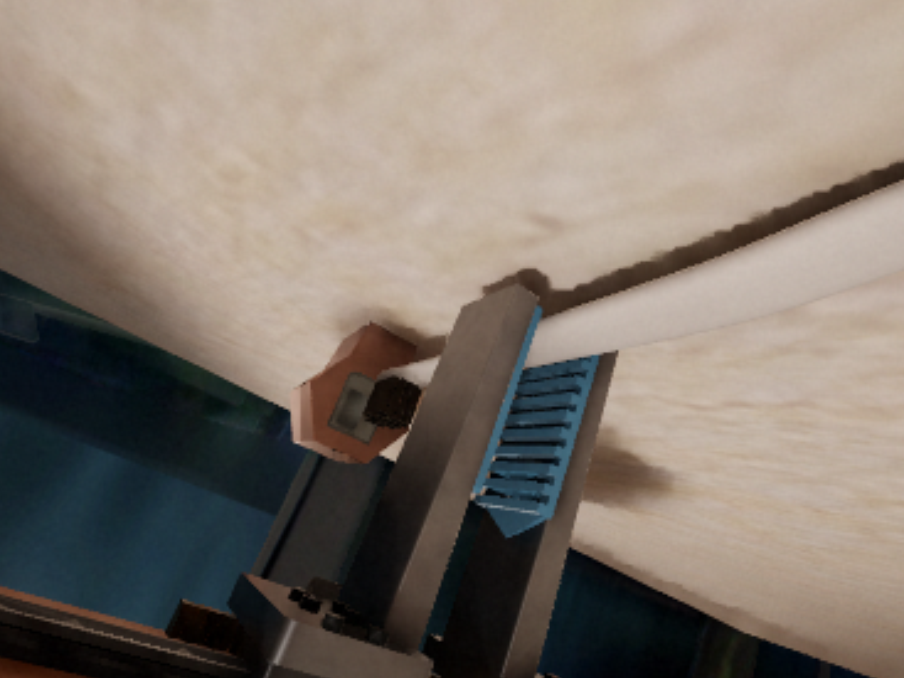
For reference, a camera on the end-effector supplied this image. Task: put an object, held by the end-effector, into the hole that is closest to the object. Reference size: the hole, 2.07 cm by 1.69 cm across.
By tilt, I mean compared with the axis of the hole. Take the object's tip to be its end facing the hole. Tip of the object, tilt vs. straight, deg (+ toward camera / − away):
7°
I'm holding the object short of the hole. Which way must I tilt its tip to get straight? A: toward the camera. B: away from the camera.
B
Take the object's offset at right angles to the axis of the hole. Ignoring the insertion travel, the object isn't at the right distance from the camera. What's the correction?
Bring it closer to the camera.
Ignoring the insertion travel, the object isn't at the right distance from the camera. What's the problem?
It's too far from the camera.
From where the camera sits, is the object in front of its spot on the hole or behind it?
behind
